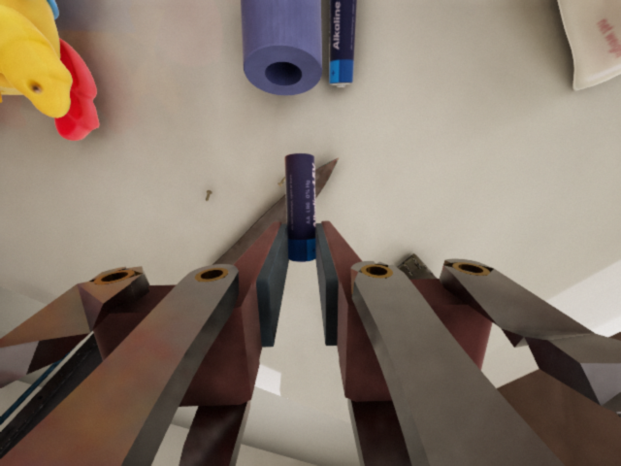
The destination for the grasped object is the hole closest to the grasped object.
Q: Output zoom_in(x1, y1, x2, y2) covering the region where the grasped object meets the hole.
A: zoom_in(190, 30, 470, 310)
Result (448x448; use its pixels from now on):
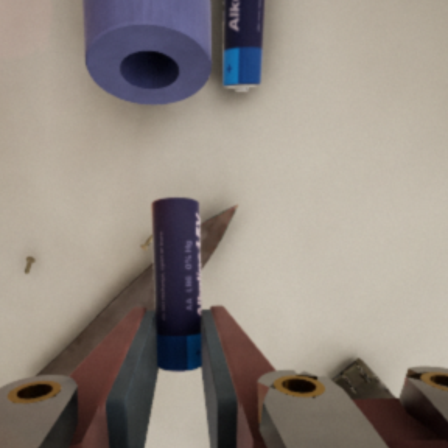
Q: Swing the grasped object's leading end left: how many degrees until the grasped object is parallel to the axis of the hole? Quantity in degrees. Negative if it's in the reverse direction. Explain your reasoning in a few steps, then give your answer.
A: Leading end at (175, 202)
50 mm back along its center line: (179, 369)
If it were straight, that would be at (179, 372)
The difference has a component of 0.4 px right
At about 3.29 px/mm, that's 0.4 / 3.29 = 0.1 mm
Its tail end leans asin(0.1 / 50) = 0° that way
=> 0
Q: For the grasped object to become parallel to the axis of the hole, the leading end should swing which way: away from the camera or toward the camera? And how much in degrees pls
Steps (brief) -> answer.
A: If it were straight, the grasped object would be seen about 75° from end-on
It's seen about 79° from end-on
Its tail end leans 79 - 75 = 4° away from the camera, so its leading end points toward the camera
=> away, 4°
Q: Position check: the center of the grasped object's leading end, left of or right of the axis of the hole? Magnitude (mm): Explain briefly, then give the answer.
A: Leading end at (175, 202), hole at (149, 71)
Gap along the axis ≈ 35.5 mm
Pushed straight in, it lands at (172, 75)
Its miss has a component of 22.4 px right
Scale that way ≈ 3.56 px/mm
Offset = 22.4 / 3.56 = 6.3 mm
=> right, 6.3 mm
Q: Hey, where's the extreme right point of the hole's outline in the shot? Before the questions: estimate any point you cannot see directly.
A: (179, 72)
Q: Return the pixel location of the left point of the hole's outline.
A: (119, 70)
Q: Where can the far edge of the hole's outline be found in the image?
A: (151, 89)
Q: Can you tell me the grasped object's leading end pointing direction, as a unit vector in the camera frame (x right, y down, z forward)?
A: [-0.02, -0.99, -0.13]
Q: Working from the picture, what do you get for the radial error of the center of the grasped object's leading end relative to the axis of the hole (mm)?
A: 6.4 mm
